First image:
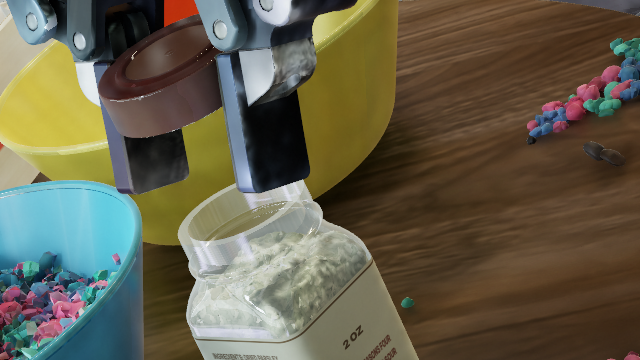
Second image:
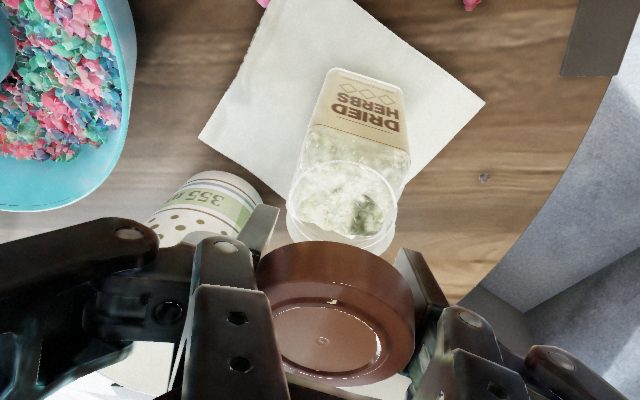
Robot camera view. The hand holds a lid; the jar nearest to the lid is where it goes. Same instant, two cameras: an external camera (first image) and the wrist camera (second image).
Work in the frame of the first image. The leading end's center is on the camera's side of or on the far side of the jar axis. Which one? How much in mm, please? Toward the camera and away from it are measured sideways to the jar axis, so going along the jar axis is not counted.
Far side, 2 mm
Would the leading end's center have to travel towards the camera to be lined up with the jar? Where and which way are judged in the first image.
Yes
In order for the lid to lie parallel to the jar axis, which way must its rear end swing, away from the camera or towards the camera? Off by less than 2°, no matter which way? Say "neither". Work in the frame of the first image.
neither
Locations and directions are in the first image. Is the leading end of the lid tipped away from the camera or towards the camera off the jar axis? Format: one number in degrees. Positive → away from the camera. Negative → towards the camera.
1.3
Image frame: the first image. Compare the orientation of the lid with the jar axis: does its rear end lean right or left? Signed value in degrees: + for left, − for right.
2.3
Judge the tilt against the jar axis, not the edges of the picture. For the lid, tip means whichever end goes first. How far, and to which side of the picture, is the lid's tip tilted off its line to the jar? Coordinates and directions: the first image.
2.3° to the right
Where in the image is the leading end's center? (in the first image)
(190, 91)
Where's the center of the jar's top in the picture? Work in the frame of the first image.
(240, 208)
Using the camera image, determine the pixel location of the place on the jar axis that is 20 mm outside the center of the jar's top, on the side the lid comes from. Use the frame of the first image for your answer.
(211, 146)
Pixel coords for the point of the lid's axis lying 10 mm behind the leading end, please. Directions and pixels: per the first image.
(174, 60)
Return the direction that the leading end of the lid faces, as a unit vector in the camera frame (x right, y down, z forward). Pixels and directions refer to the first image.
[0.42, 0.81, 0.40]
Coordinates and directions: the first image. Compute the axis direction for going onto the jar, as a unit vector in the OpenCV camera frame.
[0.39, 0.84, 0.38]
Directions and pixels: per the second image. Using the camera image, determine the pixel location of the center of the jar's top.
(339, 226)
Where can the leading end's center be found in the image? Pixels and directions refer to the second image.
(329, 301)
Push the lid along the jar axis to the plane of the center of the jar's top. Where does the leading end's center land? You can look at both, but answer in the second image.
(340, 220)
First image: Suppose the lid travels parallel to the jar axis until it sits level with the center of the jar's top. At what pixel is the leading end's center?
(244, 203)
